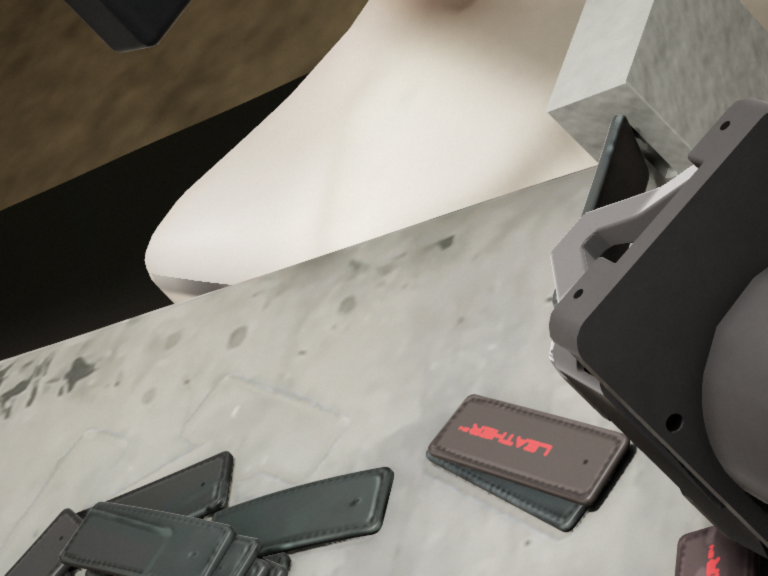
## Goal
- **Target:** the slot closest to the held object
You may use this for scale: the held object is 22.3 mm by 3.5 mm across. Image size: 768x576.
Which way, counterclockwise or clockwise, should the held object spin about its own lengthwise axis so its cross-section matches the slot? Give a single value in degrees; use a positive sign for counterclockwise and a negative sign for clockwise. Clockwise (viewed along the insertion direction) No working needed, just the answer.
19
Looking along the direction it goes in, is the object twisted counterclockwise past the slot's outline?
No.
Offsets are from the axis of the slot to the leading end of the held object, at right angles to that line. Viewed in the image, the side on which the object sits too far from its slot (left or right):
Left
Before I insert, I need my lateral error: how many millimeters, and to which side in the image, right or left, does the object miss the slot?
3.4 mm, left
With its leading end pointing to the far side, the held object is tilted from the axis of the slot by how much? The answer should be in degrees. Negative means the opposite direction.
5
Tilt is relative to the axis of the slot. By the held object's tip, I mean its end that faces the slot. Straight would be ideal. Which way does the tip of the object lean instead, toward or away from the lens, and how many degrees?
Away from the lens, 5°
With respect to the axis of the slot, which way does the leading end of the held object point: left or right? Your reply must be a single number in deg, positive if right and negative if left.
-1
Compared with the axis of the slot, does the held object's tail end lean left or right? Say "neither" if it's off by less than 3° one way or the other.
neither
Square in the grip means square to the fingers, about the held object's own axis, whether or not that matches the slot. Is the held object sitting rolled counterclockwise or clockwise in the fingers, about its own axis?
clockwise
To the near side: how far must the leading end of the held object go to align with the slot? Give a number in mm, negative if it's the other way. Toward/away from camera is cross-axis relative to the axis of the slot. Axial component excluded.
-4.5
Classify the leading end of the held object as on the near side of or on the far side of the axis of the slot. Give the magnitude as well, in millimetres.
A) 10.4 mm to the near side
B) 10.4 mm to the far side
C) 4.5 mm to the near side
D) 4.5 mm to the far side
C
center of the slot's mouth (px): (645, 148)
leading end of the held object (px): (632, 141)
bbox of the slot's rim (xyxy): [612, 119, 677, 177]
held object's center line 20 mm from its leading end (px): (614, 197)
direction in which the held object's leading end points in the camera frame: [0.29, -0.72, 0.63]
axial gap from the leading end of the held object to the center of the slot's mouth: 2.8 mm
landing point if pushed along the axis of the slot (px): (635, 133)
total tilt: 5°
